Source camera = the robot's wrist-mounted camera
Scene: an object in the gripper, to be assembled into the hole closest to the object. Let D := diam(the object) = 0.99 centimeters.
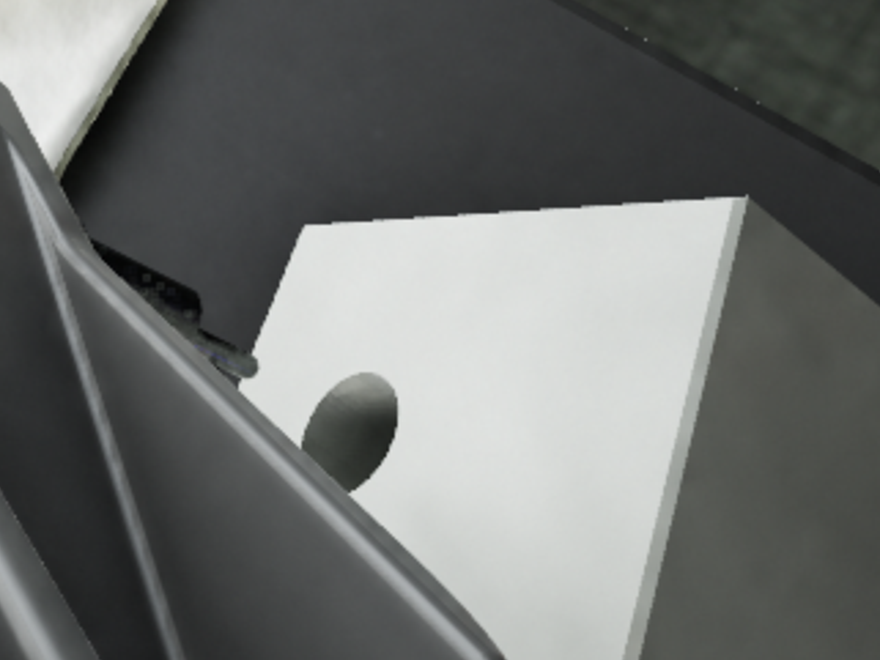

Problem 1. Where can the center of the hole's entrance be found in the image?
(347, 432)

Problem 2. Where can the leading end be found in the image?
(256, 371)

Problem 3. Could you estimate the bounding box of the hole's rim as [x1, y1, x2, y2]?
[300, 372, 398, 496]

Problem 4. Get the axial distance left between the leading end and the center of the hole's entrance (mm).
12.6 mm

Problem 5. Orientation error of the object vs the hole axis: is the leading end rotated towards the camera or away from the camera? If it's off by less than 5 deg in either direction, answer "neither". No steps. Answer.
neither

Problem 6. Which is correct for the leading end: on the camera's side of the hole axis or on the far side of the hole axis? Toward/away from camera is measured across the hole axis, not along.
Camera's side

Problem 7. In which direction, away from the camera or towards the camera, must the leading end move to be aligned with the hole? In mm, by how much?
Away, 1.6 mm

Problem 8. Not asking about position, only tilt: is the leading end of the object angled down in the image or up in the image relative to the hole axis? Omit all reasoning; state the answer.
Up

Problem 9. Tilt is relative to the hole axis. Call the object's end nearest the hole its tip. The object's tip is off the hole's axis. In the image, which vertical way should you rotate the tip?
Down
